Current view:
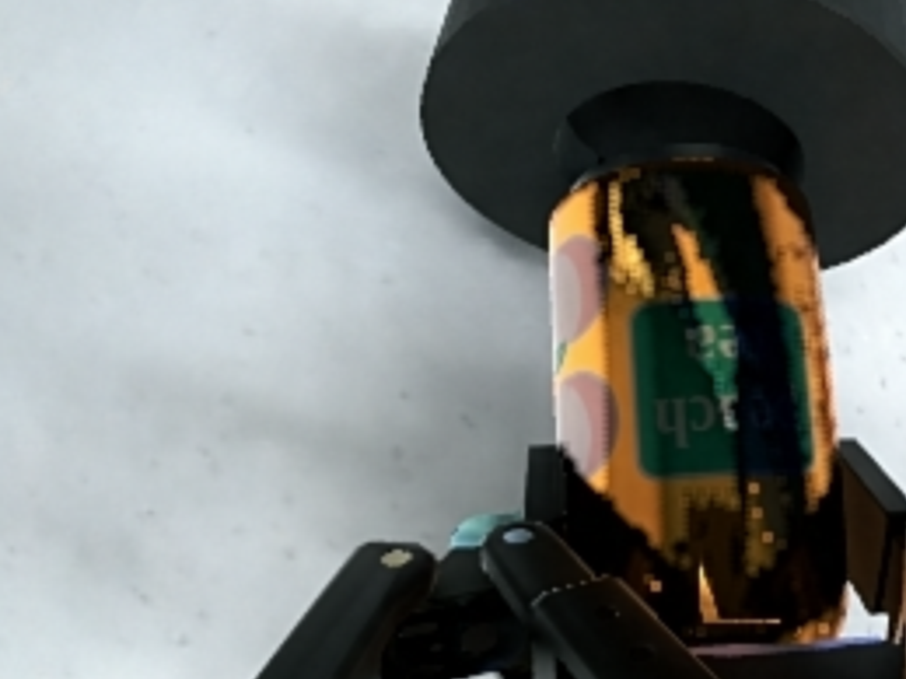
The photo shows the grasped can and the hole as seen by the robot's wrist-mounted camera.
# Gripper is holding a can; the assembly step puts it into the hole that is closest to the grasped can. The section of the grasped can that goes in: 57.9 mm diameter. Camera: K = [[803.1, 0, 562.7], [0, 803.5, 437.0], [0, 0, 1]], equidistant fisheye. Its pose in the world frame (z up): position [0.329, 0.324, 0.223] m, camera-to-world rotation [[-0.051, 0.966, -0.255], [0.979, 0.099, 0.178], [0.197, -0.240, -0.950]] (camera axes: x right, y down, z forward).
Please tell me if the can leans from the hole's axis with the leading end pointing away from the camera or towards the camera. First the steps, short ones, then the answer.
If it were straight, the can would be seen about 56° from end-on
It's seen about 64° from end-on
Its rear end leans 64 - 56 = 8° away from the camera, so its leading end points towards the camera
Answer: Towards
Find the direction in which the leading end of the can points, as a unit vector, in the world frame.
[-0.99, -0.10, 0.08]
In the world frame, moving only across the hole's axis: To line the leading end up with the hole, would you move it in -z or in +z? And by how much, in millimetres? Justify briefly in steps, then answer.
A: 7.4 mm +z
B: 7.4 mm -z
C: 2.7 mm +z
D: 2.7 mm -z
Move right ≈ -0.2 mm, along [0.09, 0.96, 0.27]
Move away from the camera ≈ 2.8 mm, along [0.02, 0.27, -0.96]
z: -0.2 × 0.27 + 2.8 × -0.96 = -2.7 mm
Answer: D
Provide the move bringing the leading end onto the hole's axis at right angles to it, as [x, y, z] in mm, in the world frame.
[0.0, 0.5, -2.7]
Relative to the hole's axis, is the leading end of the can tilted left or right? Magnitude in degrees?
9 degrees left
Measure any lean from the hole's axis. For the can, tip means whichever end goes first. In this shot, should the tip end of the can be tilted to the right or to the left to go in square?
It should be tilted to the right.
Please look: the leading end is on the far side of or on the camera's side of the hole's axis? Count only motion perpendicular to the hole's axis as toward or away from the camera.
Camera's side
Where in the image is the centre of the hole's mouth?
[679, 164]
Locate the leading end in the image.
[677, 194]
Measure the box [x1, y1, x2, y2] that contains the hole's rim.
[554, 81, 805, 230]
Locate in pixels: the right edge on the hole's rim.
[803, 179]
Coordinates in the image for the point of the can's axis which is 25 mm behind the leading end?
[686, 299]
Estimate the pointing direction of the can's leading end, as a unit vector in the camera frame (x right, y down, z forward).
[-0.04, -0.99, 0.16]
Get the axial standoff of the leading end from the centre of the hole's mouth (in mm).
10.4
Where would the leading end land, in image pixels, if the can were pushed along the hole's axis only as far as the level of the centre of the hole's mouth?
[680, 157]
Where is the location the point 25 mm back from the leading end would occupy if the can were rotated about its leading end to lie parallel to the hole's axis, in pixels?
[668, 292]
